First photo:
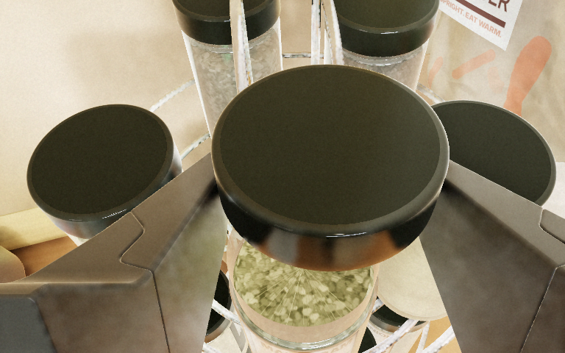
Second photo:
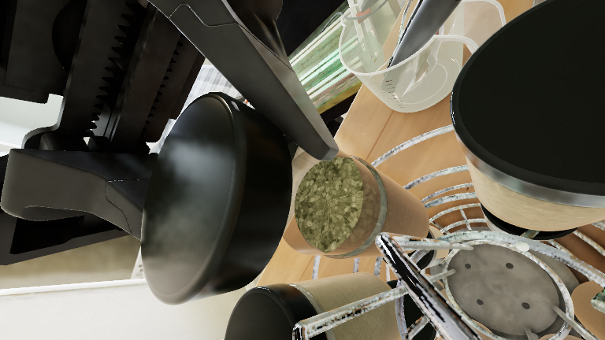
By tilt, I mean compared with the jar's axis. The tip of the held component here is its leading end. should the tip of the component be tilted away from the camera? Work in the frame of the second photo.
no
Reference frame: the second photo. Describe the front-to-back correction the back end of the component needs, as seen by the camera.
Leaning away from the camera
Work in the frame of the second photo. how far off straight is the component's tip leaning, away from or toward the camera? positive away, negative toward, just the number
+4°
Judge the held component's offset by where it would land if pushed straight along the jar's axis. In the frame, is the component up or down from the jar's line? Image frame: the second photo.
It's down from the line in the frame.
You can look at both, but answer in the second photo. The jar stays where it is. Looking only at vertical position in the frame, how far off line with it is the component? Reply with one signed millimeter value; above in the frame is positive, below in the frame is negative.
-6 mm
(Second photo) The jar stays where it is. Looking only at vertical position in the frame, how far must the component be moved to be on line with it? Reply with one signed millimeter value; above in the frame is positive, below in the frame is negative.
+6 mm
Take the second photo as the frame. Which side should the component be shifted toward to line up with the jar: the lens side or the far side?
the lens side
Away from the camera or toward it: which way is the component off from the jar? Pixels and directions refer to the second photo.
away
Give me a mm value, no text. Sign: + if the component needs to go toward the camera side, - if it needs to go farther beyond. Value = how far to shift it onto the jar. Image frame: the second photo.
1
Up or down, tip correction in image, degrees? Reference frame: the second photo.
Down 4°
